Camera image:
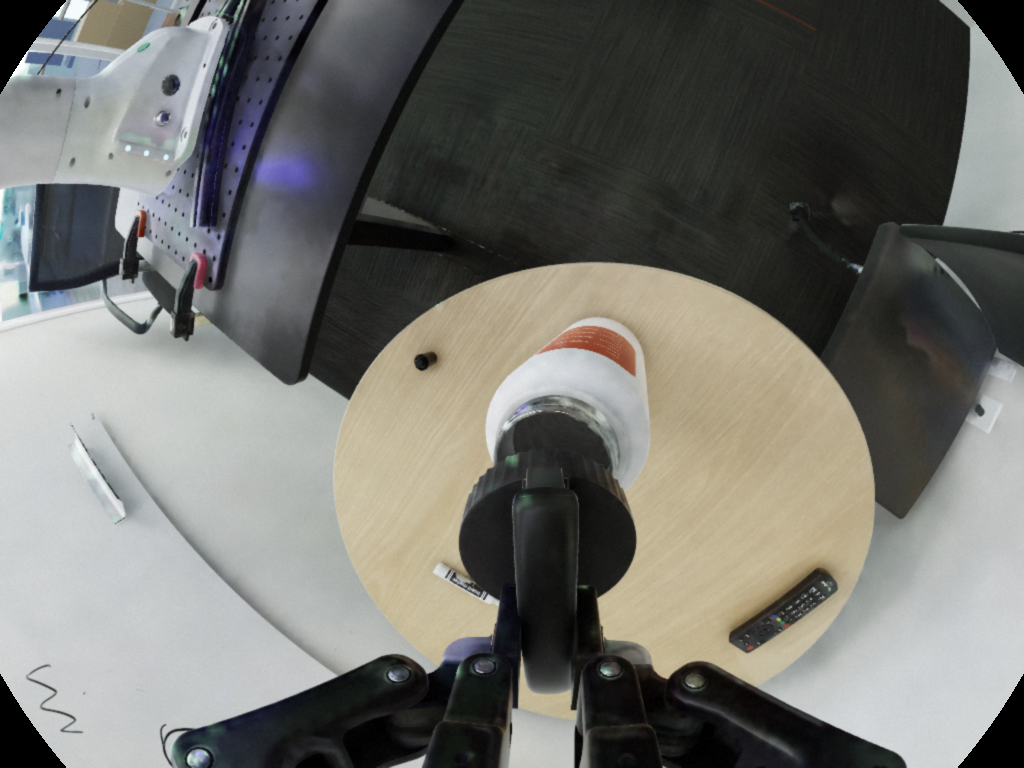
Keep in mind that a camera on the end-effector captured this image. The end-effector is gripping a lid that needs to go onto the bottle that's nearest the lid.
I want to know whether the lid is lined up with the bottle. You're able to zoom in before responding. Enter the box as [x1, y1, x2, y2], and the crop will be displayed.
[370, 330, 720, 680]
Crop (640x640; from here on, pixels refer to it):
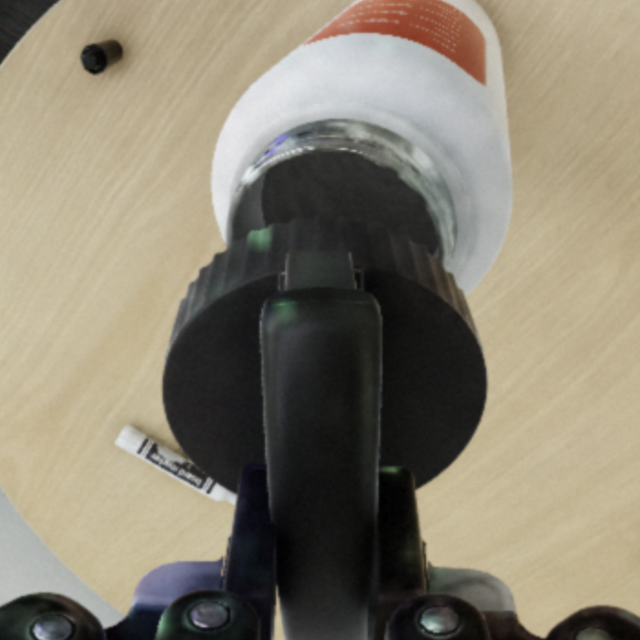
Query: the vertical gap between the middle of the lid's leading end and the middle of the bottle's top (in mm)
24
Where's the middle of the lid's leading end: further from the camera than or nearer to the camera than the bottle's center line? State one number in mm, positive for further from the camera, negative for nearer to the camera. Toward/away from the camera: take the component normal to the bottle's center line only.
11
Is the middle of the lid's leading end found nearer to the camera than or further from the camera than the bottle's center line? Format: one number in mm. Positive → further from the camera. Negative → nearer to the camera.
11
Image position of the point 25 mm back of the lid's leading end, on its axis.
[323, 418]
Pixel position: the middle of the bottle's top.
[332, 252]
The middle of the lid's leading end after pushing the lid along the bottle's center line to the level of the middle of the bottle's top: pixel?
[343, 298]
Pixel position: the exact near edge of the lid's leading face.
[377, 221]
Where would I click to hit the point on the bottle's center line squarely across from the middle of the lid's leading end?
[309, 300]
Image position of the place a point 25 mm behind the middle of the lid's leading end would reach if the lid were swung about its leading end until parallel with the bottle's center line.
[295, 415]
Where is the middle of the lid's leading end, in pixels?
[323, 349]
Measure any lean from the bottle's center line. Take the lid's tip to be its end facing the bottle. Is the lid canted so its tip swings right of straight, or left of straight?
Left
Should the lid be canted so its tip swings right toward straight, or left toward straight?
Right
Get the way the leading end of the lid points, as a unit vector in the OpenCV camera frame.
[0.07, -0.27, 0.96]
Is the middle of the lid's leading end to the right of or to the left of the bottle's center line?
Right
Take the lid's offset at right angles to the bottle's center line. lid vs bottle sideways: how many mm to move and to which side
7 mm, left
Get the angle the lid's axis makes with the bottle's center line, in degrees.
13
